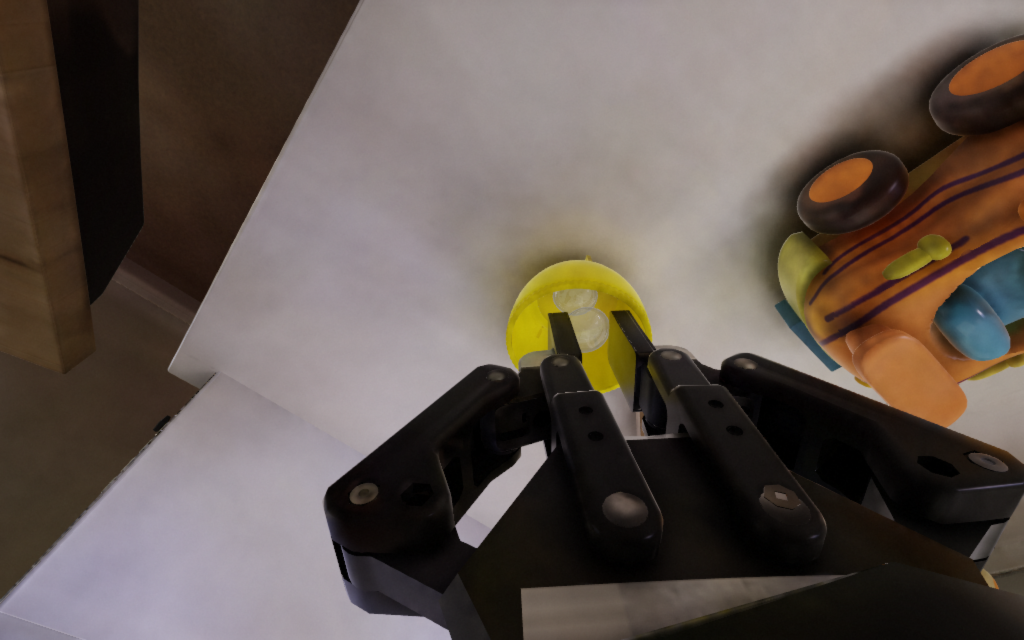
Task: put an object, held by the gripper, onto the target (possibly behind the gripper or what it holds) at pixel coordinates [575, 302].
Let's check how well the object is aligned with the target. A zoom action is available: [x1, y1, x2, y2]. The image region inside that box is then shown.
[530, 230, 660, 360]
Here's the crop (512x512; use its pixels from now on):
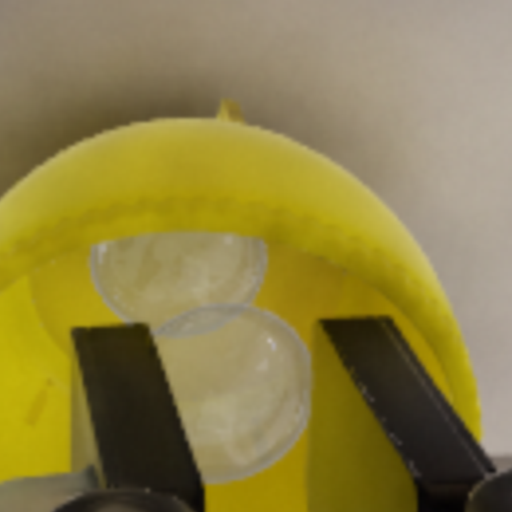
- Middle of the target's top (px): [177, 285]
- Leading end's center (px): [213, 379]
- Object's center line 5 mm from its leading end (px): [222, 409]
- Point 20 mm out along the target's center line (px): [177, 393]
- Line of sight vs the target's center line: 34 degrees
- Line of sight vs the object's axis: 37 degrees
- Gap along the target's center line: 24 mm
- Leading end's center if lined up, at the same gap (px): [178, 415]
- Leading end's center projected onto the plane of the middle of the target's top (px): [210, 251]
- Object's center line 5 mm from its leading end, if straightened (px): [214, 410]
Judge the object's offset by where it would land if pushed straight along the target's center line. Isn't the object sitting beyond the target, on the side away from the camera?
No
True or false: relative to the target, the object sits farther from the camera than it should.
False
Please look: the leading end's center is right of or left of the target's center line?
Right
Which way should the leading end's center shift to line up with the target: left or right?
Left
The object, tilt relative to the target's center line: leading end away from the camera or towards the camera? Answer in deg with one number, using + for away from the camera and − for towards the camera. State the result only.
1
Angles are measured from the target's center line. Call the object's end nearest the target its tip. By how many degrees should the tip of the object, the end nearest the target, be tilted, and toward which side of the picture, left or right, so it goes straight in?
9° to the right
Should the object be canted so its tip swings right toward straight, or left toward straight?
Right
